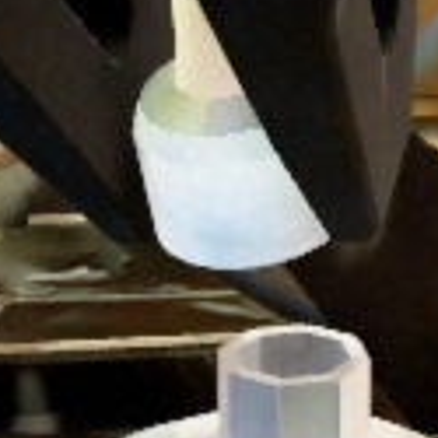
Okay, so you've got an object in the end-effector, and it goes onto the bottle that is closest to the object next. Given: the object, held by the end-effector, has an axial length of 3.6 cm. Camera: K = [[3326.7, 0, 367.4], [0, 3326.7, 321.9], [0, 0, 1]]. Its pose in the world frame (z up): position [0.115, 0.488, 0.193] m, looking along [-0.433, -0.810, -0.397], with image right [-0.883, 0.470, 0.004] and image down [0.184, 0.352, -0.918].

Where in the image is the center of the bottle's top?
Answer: [293, 354]

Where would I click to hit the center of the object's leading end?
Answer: [257, 209]

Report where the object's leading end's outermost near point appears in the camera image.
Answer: [261, 266]

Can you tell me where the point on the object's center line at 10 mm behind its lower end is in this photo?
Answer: [234, 102]

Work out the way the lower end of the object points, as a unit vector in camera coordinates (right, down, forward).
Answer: [0.16, 0.81, 0.56]

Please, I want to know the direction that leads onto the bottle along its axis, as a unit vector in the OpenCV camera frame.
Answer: [0.00, 0.92, 0.40]

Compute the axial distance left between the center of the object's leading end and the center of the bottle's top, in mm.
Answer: 12.7 mm

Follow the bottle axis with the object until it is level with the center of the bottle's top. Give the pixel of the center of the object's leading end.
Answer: [259, 356]

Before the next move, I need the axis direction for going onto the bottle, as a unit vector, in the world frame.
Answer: [0.00, 0.00, -1.00]

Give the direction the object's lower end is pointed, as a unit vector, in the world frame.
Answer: [-0.24, -0.09, -0.97]

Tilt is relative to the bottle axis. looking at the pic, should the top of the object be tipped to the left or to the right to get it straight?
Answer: right

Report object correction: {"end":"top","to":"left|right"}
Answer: {"end":"top","to":"right"}

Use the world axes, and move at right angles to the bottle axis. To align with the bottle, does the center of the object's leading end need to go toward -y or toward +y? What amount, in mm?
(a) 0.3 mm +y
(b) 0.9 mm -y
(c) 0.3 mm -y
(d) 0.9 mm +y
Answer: d

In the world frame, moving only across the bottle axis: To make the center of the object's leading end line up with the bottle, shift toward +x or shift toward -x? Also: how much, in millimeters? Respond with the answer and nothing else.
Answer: -x, 2.7 mm

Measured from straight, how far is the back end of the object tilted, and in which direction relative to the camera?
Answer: 11°, toward the camera

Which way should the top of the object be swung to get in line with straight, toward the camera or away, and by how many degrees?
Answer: Away from the camera, 11°

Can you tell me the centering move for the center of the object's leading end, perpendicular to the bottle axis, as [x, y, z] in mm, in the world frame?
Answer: [-2.7, 0.9, 0.0]
